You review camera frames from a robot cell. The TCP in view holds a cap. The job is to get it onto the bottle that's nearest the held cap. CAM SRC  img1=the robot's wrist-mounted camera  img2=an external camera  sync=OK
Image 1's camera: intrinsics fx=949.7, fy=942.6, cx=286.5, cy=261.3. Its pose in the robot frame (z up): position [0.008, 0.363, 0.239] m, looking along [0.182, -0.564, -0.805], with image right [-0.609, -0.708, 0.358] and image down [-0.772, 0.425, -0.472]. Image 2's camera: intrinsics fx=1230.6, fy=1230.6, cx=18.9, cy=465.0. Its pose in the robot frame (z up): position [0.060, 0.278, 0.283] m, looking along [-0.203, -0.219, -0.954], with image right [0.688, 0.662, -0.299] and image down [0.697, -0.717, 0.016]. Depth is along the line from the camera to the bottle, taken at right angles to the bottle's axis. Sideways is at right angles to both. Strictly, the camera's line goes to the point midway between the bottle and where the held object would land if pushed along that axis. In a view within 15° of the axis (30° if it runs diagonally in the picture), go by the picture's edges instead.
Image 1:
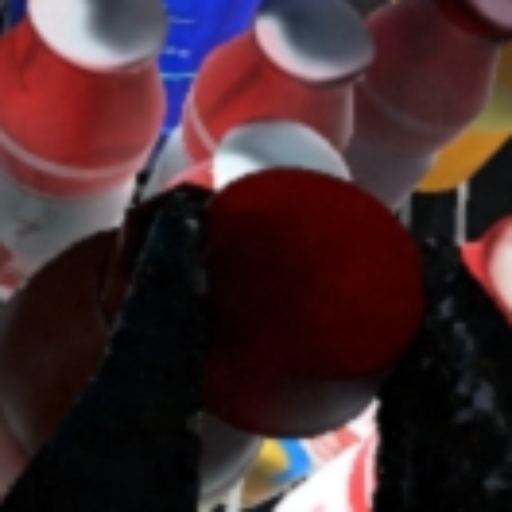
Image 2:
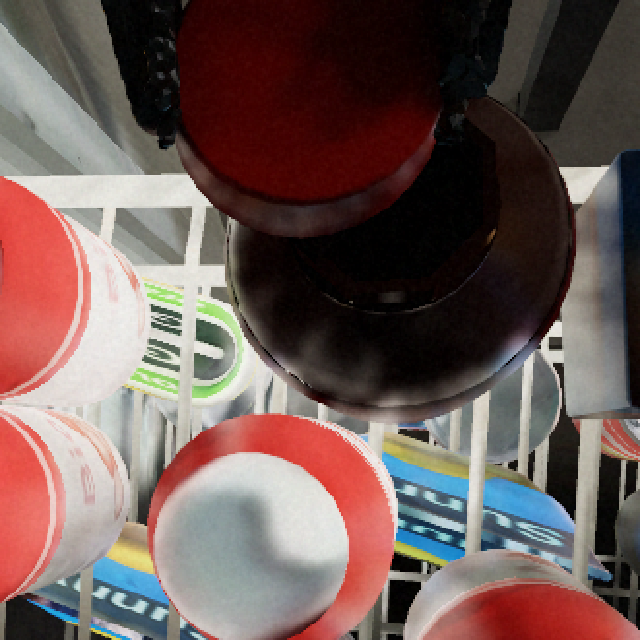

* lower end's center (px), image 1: [277, 326]
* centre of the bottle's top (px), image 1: [206, 256]
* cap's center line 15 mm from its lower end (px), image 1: [312, 267]
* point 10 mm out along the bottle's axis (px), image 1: [229, 218]
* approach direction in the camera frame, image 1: [-0.36, 0.47, 0.81]
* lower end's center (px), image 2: [304, 102]
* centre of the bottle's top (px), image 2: [391, 195]
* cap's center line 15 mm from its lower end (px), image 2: [306, 66]
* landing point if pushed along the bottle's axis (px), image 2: [307, 112]
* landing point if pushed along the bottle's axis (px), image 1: [265, 340]
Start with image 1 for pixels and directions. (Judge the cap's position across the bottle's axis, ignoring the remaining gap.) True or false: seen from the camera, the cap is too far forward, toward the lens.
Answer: True
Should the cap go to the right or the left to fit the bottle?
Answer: It should go to the left.
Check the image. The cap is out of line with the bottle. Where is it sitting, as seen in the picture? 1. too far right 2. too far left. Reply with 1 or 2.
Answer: 1
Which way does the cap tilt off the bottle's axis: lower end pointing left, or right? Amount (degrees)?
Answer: right, 5 degrees
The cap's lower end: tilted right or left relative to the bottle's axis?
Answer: right
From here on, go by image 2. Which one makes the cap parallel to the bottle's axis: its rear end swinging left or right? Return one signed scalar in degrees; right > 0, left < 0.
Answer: -5
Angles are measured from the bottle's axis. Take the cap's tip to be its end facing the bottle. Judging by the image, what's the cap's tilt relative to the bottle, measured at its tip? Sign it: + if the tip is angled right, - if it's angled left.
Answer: -5°
